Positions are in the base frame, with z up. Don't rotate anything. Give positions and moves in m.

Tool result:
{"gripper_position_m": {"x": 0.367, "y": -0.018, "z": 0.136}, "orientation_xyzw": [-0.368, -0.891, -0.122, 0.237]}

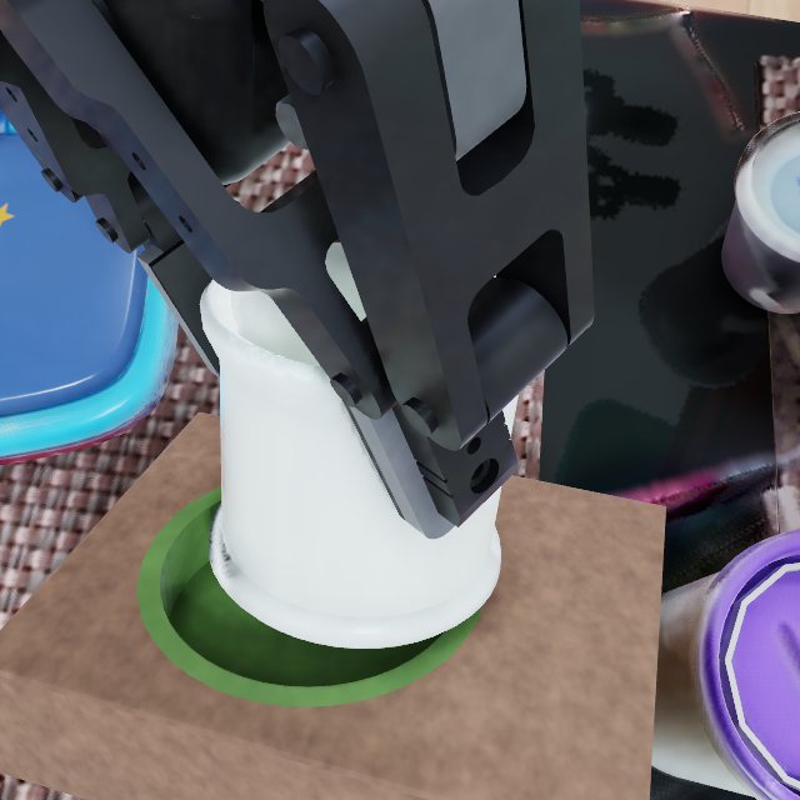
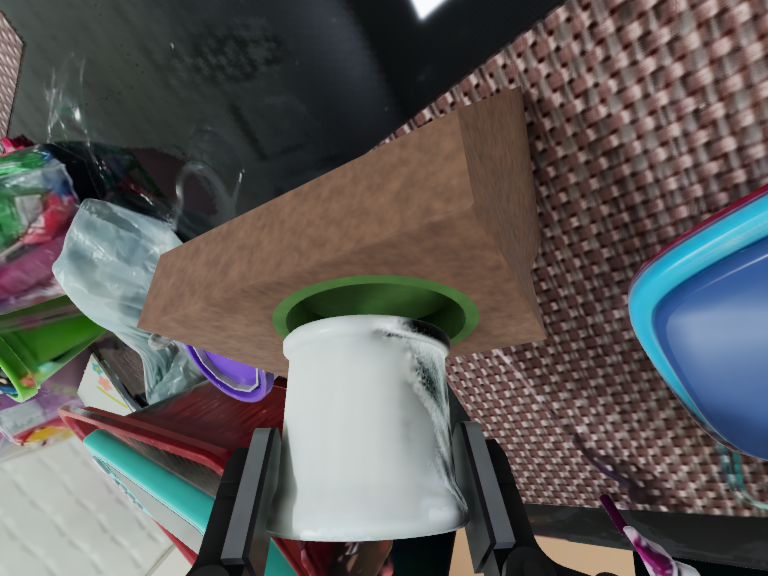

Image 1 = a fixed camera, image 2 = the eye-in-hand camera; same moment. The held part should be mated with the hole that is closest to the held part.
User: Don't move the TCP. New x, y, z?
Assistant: {"x": 0.367, "y": -0.018, "z": 0.136}
